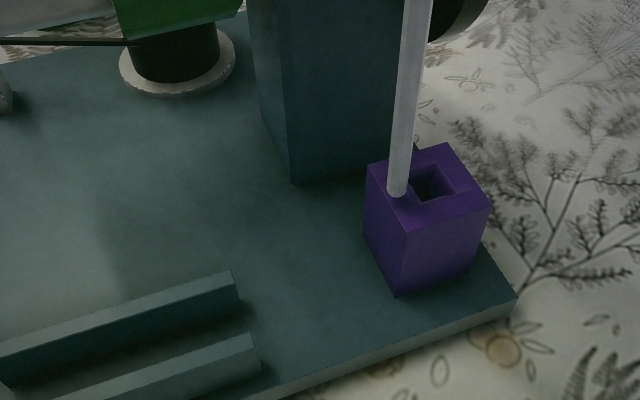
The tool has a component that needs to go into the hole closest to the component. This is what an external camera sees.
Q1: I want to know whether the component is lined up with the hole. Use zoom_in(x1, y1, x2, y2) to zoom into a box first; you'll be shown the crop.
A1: zoom_in(310, 110, 490, 290)
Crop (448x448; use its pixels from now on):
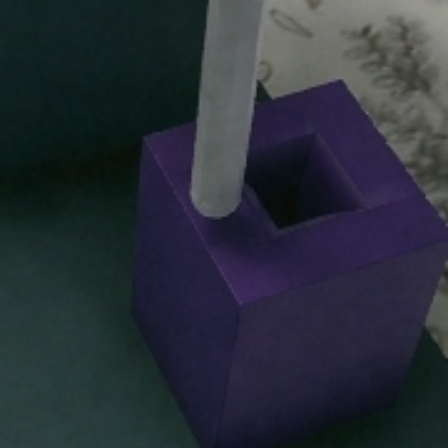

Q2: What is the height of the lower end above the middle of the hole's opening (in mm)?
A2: 2.7 mm

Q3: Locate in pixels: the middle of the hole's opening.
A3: (294, 184)

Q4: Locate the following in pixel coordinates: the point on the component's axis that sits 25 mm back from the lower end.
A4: (234, 38)

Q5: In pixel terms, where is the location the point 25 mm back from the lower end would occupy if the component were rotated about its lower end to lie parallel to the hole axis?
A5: (237, 39)

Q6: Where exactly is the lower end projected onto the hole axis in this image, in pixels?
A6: (297, 168)

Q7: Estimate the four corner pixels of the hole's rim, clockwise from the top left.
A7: (226, 162), (315, 136), (363, 206), (271, 235)

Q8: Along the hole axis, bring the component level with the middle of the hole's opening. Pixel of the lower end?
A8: (211, 224)

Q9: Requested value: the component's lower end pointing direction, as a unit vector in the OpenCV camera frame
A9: [0.03, 0.63, 0.77]

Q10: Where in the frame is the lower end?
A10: (214, 208)

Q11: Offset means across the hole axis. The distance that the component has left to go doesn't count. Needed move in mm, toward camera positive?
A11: -7.7 mm
